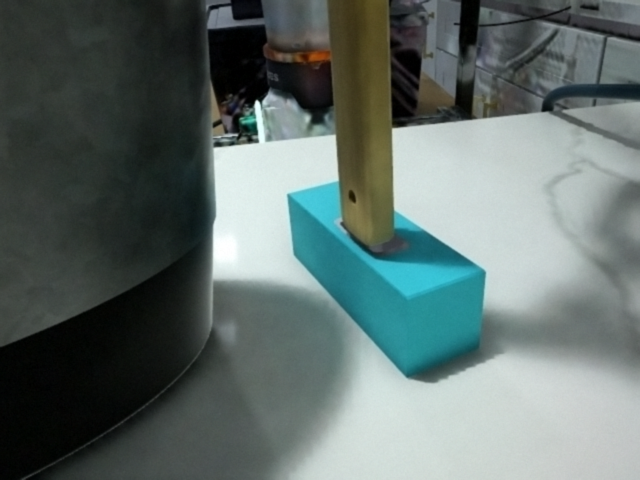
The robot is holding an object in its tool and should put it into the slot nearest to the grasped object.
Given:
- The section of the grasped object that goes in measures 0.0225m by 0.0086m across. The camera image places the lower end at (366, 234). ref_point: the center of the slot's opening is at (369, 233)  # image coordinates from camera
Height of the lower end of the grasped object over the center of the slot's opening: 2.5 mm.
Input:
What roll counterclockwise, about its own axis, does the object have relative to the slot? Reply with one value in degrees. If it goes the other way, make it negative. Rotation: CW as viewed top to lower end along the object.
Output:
-1

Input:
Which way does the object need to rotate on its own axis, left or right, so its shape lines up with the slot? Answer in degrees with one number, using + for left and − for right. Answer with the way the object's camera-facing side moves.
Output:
-1

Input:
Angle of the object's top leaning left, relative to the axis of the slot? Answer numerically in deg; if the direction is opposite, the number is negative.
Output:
1

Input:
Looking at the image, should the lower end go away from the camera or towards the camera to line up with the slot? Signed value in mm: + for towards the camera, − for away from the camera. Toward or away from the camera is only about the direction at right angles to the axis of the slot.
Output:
-6.0
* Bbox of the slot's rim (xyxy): [340, 216, 403, 251]
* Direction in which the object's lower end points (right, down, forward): [0.09, 0.88, 0.47]
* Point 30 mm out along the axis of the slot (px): (366, 145)
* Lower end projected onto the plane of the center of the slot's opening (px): (366, 241)
